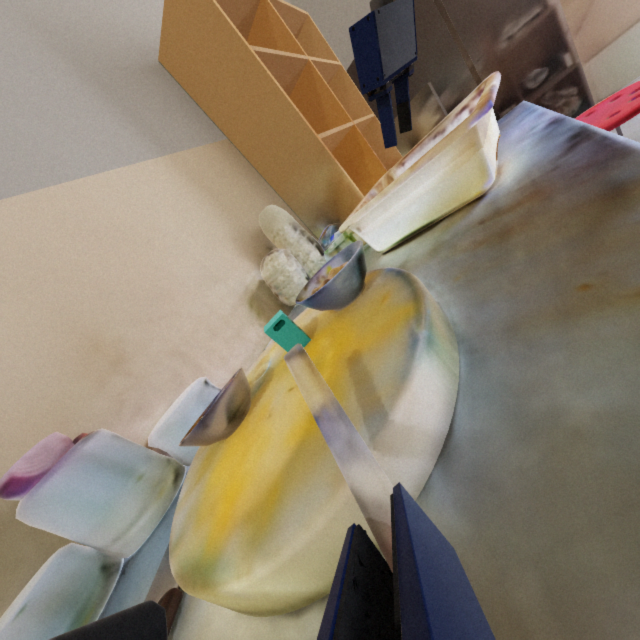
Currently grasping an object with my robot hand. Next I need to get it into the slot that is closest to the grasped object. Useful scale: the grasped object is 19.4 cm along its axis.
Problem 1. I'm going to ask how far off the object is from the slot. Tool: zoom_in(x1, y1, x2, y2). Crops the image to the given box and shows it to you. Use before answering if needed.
zoom_in(230, 280, 390, 440)
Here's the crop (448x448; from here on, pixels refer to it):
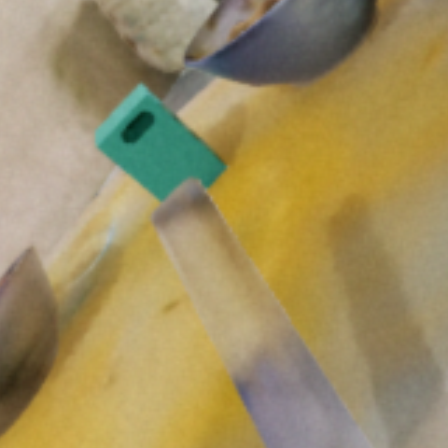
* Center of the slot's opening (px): [137, 127]
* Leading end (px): [175, 201]
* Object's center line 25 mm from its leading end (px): [210, 261]
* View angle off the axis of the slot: 12 deg
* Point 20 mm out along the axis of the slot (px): [141, 135]
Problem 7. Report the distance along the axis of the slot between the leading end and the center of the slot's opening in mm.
Hard to tell from nearly end-on: probably 140 to 174 mm. A look from the side would help.
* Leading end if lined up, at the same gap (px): [179, 238]
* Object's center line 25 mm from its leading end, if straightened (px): [189, 233]
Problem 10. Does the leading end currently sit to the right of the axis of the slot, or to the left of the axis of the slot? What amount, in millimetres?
0.8 mm left
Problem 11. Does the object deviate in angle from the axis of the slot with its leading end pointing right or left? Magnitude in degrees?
13 deg left
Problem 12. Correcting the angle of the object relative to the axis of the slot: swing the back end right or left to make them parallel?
Left
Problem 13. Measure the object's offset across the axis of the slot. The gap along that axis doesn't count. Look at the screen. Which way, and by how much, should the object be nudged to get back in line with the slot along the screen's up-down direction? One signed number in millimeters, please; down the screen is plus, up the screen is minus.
+10.9 mm
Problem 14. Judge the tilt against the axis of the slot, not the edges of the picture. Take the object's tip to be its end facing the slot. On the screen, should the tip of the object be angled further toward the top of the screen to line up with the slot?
No
